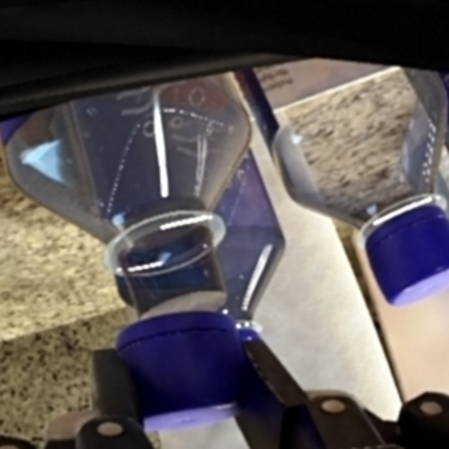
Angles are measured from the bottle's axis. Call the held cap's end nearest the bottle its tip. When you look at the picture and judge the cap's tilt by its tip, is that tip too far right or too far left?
The tip is too far right.
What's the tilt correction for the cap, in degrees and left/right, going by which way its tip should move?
7.9° left
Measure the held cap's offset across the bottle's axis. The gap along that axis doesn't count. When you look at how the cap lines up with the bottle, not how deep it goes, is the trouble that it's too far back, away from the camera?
No
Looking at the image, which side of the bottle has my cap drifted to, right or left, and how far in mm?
Left, 3.4 mm
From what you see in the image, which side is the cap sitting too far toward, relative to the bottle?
The left
